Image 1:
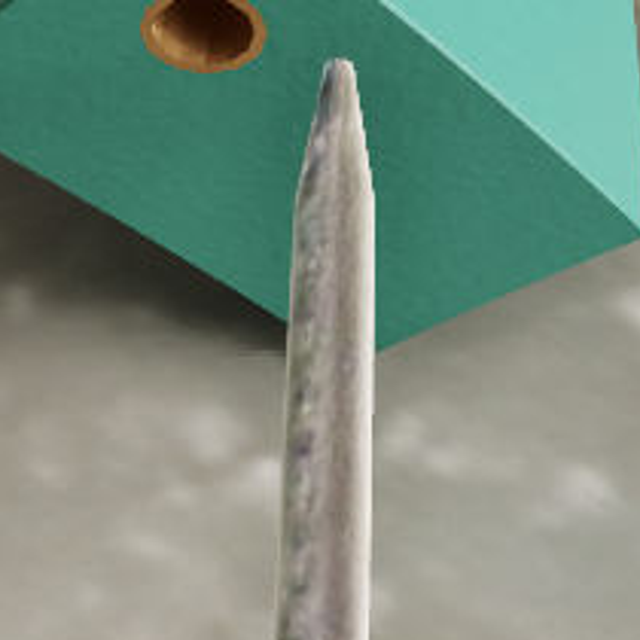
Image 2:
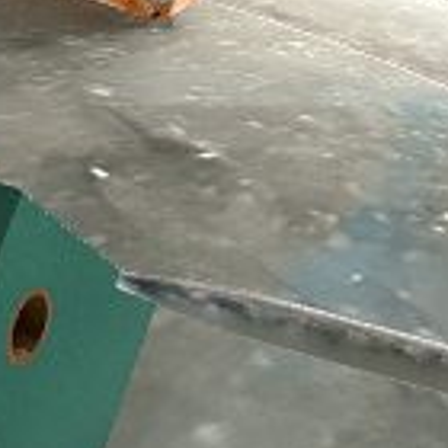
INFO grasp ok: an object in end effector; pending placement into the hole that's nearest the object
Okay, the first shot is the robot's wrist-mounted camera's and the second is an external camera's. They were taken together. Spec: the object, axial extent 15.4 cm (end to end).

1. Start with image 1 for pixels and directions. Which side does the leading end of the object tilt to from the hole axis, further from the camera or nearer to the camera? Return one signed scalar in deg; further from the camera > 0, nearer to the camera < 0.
2
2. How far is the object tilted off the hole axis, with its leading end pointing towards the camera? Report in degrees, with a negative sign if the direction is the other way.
-2
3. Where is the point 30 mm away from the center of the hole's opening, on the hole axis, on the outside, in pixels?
[163, 335]
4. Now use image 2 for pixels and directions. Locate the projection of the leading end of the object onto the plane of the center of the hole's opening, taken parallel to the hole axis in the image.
[75, 265]
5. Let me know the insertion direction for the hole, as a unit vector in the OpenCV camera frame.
[-0.91, -0.29, 0.31]
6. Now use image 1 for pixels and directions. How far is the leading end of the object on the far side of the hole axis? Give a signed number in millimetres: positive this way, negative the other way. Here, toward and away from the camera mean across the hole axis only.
-2.9
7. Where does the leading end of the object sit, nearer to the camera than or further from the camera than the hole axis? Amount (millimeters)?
2.9 mm nearer
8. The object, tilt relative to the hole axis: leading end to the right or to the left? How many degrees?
1° left
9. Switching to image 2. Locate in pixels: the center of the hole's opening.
[29, 326]
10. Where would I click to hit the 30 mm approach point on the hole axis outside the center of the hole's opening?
[291, 419]
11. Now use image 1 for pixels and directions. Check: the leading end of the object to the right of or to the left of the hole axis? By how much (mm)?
9.9 mm right
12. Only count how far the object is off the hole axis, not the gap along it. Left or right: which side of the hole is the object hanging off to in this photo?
right
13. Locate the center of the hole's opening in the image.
[203, 31]
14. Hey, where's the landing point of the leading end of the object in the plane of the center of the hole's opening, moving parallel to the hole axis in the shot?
[342, 15]
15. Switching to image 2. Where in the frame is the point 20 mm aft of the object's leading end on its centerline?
[288, 325]
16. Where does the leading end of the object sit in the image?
[120, 279]
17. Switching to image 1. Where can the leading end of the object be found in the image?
[339, 68]
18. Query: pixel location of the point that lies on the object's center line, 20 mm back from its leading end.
[333, 268]
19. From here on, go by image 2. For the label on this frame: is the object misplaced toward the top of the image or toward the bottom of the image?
Top
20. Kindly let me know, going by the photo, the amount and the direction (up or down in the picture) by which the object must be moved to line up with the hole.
Down, 8.3 mm
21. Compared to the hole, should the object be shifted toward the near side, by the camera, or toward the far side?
Toward the near side, 6.1 mm.
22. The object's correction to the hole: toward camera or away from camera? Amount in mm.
Toward camera, 6.1 mm.
